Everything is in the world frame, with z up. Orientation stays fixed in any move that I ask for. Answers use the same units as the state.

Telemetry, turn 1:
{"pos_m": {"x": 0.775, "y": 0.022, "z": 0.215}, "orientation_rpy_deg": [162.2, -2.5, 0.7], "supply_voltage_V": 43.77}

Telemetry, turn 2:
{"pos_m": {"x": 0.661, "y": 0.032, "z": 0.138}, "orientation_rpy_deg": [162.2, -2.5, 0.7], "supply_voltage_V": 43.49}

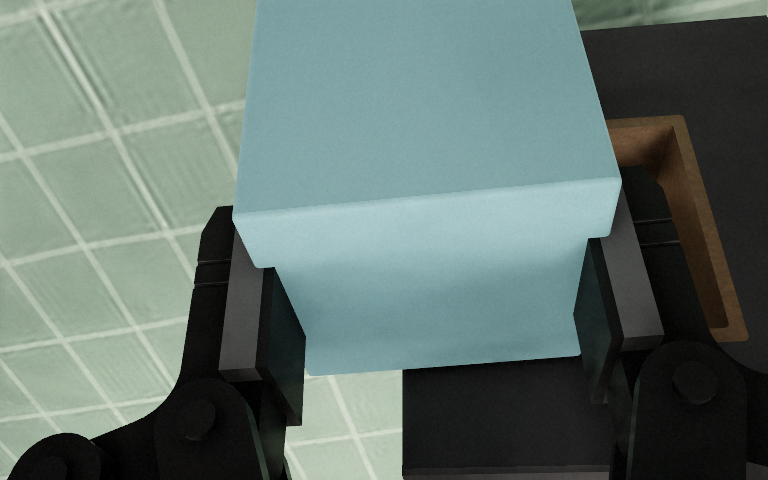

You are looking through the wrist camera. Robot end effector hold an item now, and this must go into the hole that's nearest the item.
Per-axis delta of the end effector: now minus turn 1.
{"x": -0.114, "y": 0.010, "z": -0.077}
